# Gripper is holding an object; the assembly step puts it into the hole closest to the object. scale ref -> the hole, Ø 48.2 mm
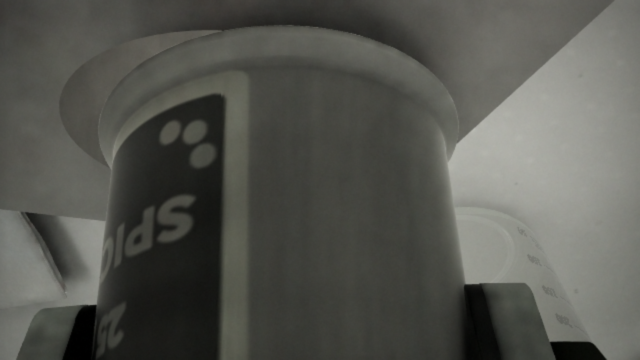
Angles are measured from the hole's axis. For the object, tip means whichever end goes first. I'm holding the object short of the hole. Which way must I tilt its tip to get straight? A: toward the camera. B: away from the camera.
A
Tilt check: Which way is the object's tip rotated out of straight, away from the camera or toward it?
The tip is rotated 5° away from the camera.
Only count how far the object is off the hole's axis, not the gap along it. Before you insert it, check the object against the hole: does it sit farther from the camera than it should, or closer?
Closer
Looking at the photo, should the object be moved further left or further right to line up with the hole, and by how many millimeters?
Further left, 7.5 mm
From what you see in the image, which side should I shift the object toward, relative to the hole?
The left
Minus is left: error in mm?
7.5 mm
